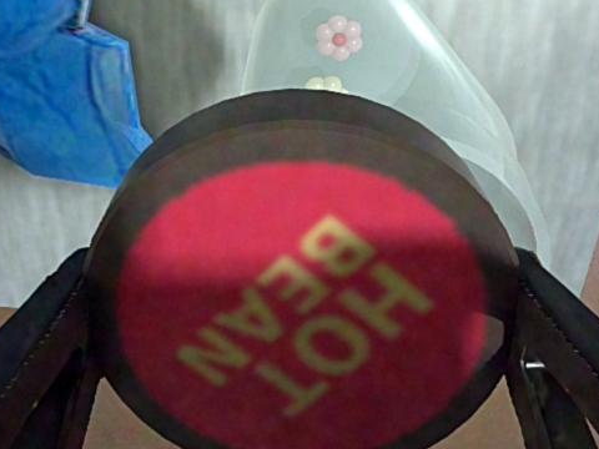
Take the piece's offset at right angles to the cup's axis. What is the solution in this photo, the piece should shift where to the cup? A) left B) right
B

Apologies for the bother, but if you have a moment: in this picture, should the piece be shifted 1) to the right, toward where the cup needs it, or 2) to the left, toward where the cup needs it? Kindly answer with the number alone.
1

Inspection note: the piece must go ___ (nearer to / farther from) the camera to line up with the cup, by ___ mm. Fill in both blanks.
Farther from, 7.7 mm

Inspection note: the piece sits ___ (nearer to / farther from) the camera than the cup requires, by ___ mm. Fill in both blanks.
Nearer to, 7.7 mm

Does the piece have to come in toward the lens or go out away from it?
out
